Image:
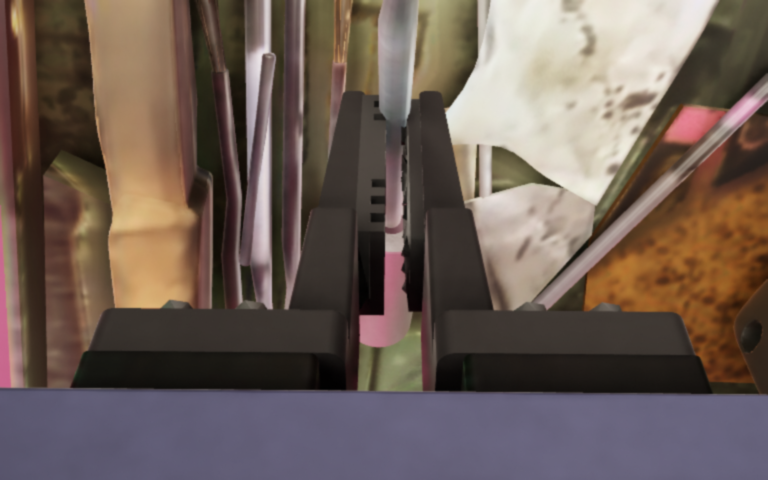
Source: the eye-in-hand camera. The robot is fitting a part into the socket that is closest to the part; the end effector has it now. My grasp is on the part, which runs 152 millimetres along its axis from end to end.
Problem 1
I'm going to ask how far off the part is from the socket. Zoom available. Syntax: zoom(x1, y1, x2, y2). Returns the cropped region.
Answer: zoom(300, 120, 460, 280)
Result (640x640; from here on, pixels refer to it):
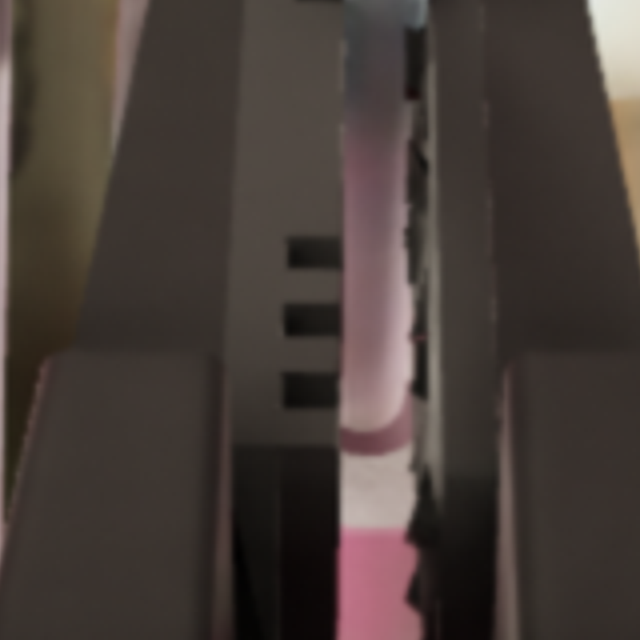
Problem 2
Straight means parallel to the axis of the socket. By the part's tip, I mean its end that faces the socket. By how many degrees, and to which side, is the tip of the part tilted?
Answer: 2° to the right
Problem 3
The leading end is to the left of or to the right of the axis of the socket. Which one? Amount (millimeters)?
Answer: 0.1 mm left
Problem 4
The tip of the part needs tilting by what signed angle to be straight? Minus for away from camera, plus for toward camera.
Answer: +23°
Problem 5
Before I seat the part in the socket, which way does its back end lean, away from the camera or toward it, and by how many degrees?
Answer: Toward the camera, by 23 degrees.
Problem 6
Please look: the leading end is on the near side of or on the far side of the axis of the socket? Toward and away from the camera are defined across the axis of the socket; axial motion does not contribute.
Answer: Near side
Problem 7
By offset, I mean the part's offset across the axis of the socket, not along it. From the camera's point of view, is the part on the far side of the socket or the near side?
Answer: The near side
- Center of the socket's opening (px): [363, 408]
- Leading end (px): [363, 393]
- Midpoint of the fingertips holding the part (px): [367, 53]
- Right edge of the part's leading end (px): [404, 398]
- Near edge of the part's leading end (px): [358, 432]
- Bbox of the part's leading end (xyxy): [322, 354, 404, 431]
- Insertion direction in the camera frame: [-0.08, 0.62, 0.78]
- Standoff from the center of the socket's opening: 2.5 mm
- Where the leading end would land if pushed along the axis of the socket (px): [359, 420]
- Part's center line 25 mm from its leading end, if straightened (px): [405, 87]
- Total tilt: 23°
